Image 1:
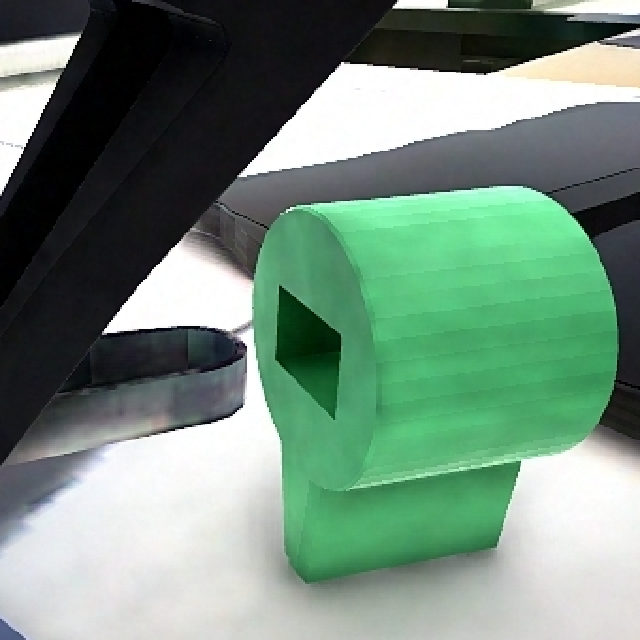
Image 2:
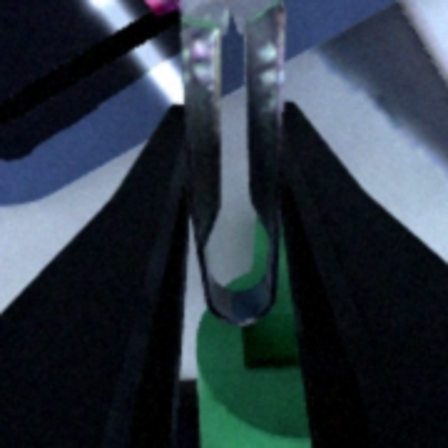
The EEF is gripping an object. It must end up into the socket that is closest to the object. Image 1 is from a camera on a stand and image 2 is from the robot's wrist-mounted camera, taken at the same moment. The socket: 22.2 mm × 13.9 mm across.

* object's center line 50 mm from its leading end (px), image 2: (236, 116)
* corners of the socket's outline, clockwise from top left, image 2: (240, 315), (328, 312), (340, 364), (244, 368)
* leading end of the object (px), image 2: (240, 310)

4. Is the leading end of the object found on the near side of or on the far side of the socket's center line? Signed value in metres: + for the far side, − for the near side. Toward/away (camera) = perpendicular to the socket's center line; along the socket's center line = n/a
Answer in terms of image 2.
-0.0059

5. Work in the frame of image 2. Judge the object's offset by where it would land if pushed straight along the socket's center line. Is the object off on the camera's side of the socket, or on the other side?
the camera's side

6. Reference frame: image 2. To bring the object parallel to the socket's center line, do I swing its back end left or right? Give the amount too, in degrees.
0°
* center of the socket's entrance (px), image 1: (305, 348)
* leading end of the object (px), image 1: (242, 364)
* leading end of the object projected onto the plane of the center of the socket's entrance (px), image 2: (241, 359)
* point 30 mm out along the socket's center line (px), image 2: (290, 240)
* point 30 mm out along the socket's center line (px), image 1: (121, 372)
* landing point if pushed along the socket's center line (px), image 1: (342, 351)

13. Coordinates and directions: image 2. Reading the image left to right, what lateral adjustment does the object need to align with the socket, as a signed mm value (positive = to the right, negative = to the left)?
+11.1 mm
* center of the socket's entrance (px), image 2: (288, 339)
